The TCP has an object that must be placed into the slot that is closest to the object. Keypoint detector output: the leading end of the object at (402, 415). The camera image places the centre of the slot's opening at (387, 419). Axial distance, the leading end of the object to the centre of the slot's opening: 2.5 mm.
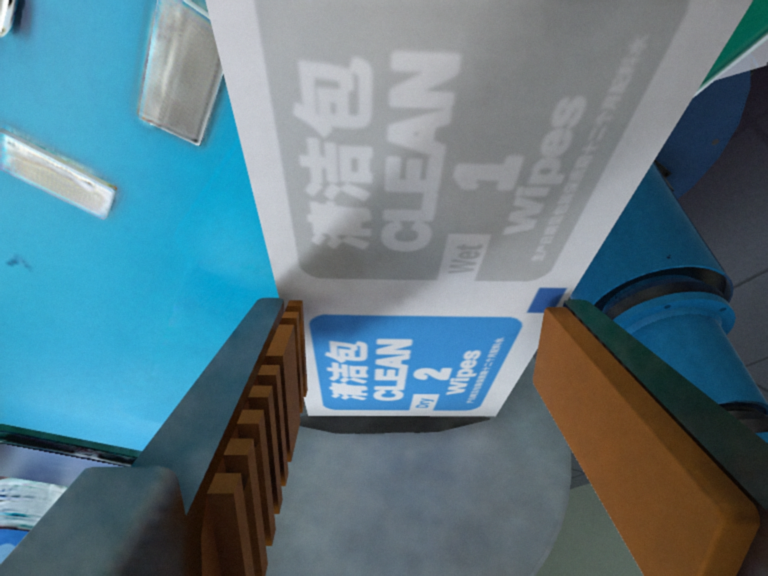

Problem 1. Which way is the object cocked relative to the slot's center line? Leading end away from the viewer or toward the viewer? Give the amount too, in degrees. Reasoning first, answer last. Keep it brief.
If it were straight, the object would be seen about 24° from end-on
It's seen about 22° from end-on
Its rear end leans 24 - 22 = 2° toward the viewer, so its leading end points away from the viewer
Final answer: 2° away
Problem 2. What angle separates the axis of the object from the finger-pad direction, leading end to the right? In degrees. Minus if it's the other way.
-1
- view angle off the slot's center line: 24°
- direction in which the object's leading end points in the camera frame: [-0.04, 0.61, 0.79]
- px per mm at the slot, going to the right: 4.1
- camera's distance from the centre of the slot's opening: 11.3 cm
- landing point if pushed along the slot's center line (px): (402, 419)
